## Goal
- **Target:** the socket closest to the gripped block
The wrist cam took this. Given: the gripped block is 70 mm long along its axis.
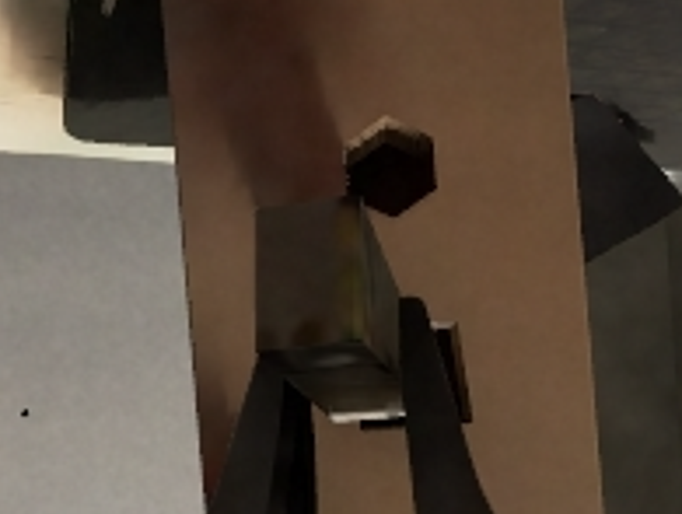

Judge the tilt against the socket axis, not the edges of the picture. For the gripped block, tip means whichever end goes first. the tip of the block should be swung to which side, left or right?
left
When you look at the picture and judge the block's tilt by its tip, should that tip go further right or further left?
The tip should go further left.
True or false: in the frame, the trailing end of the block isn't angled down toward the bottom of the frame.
True
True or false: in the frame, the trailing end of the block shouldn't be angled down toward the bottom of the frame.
False
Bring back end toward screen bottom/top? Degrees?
Toward screen bottom, 8.6°
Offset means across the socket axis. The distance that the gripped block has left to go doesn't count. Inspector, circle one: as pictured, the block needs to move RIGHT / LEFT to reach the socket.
Right
